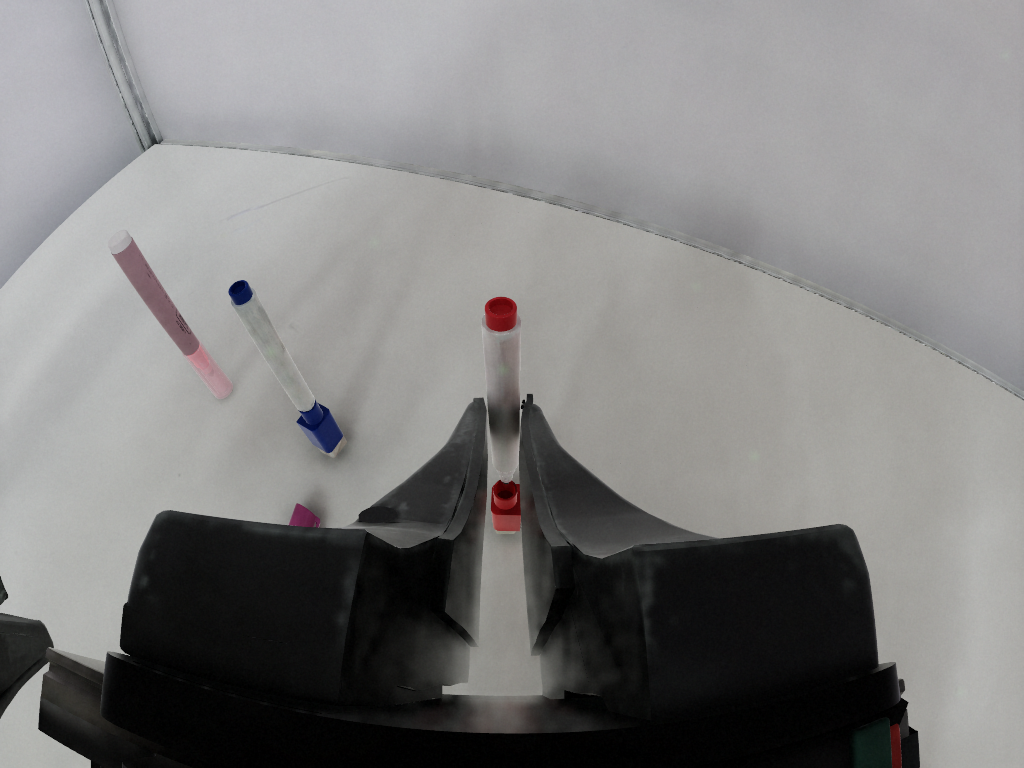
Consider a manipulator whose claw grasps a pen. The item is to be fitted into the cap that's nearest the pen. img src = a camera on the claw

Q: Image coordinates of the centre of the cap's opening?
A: [505, 489]
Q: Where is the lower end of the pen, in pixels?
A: [506, 481]
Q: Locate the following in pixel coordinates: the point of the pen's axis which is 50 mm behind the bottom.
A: [503, 401]
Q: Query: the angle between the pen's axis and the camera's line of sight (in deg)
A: 27°
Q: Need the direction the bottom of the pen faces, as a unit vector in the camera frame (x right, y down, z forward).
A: [0.01, 0.63, 0.78]
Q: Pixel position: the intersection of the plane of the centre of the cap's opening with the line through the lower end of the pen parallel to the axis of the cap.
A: [506, 483]
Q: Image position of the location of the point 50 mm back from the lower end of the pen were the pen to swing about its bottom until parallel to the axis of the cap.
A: [505, 414]
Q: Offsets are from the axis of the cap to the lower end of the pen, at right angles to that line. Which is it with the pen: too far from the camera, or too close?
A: Too far from the camera, 2.6 mm.
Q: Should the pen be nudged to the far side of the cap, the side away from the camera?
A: No
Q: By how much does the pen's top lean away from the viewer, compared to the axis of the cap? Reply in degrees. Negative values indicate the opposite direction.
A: 5
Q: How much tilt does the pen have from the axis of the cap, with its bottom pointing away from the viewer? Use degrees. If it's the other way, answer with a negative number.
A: -5
